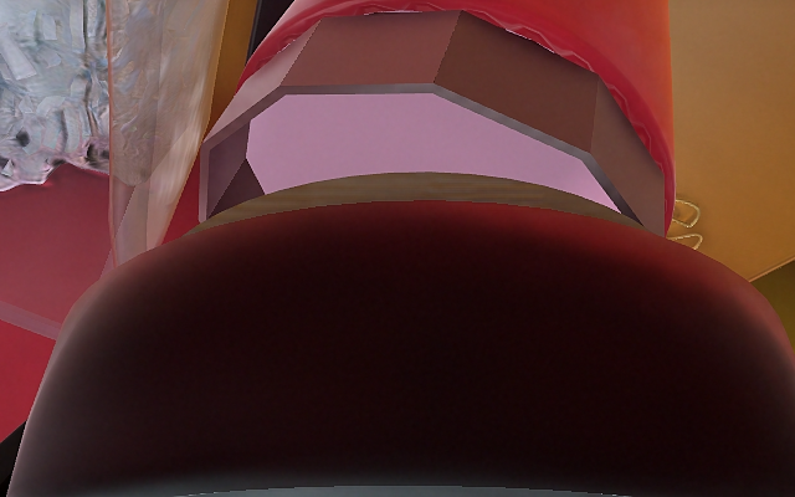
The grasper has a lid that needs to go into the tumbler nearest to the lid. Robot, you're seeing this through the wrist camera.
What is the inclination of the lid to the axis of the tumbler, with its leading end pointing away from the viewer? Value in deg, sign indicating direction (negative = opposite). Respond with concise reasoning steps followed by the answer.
If it were straight, the lid would be seen about 63° from end-on
It's seen about 65° from end-on
Its tail end leans 65 - 63 = 2° away from the viewer, so its leading end points toward the viewer
Final answer: -2

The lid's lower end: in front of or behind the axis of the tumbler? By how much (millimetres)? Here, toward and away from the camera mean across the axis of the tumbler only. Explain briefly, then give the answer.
Leading end at [415, 346], tumbler at [412, 273]
Gap along the axis ≈ 17.3 mm
Pushed straight in, it lands at [442, 250]
Its miss has a component of 30.1 px toward the viewer
Scale that way ≈ 3.56 px/mm
Offset = 30.1 / 3.56 = 8.5 mm
Final answer: In front, 8.5 mm

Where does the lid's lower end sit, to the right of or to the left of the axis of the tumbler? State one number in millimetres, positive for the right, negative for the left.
3.5
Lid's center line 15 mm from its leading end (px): [414, 456]
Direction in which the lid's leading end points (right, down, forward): [0.02, -0.83, 0.56]
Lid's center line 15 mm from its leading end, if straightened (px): [385, 450]
